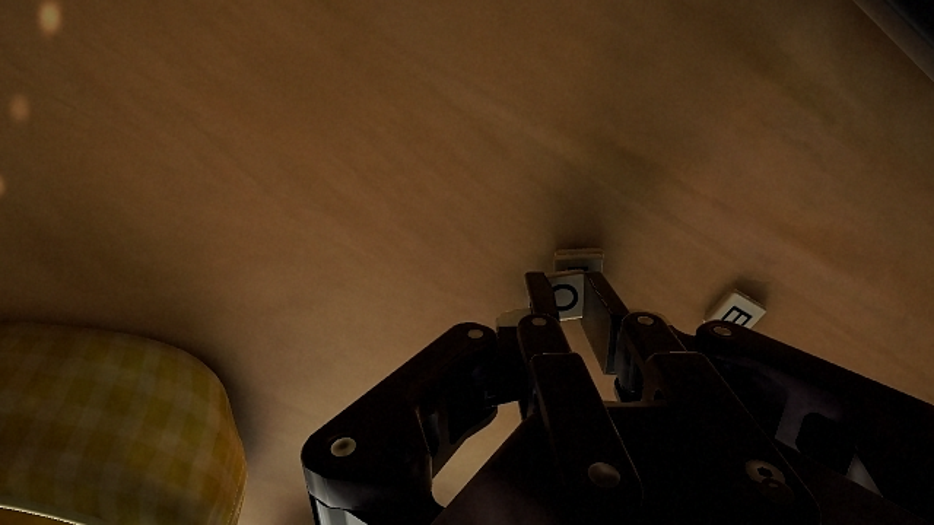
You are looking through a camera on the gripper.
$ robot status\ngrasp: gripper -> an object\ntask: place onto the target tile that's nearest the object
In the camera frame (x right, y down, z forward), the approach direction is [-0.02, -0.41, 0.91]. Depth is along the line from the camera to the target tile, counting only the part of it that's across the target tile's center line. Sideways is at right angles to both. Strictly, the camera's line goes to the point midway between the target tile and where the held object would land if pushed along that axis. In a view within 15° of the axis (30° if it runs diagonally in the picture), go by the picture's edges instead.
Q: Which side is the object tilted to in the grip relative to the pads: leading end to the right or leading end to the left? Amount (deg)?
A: Can't tell exactly from this view: probably between 6 deg left and 26 deg right. A closer look or another angle would help.

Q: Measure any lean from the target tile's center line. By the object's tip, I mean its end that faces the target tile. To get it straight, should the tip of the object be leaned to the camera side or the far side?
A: Lean it 9° to the camera side.

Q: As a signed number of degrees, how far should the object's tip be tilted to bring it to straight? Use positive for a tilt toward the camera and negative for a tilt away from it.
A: +9°
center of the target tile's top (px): (577, 279)
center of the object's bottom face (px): (560, 294)
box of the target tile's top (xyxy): [552, 256, 604, 301]
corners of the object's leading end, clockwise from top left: (533, 274), (582, 267), (586, 313), (538, 320)
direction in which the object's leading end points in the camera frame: [0.02, -0.26, 0.97]
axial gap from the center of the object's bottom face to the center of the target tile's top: 0.43 cm
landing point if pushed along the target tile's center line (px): (558, 289)
